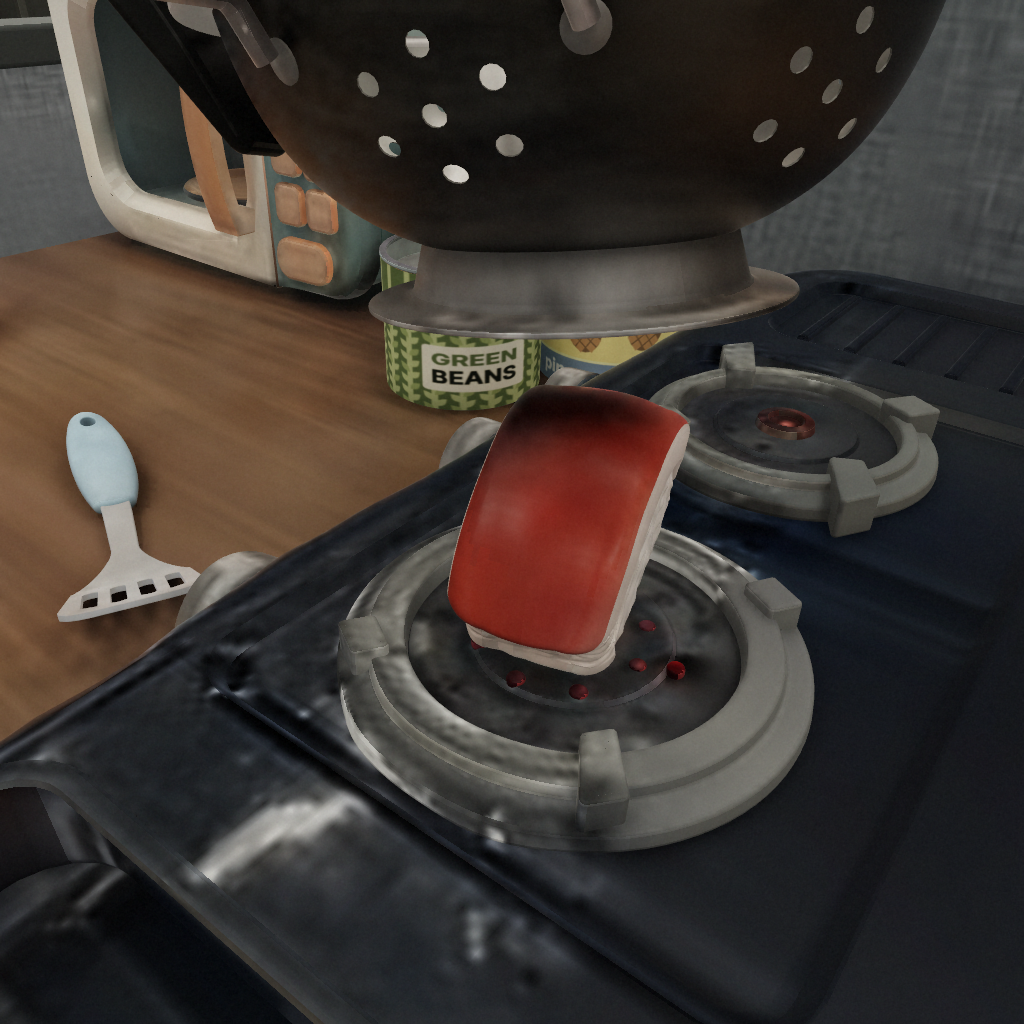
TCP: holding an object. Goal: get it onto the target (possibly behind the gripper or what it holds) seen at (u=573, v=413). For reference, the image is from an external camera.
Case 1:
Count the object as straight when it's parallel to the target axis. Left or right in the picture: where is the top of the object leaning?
Left

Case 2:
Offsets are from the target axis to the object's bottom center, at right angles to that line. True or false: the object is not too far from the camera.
True

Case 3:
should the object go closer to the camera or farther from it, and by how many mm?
farther from the camera, 4.0 mm

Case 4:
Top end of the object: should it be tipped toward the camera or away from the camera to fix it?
toward

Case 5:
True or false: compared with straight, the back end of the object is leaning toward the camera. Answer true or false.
false

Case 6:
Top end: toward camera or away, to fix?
toward
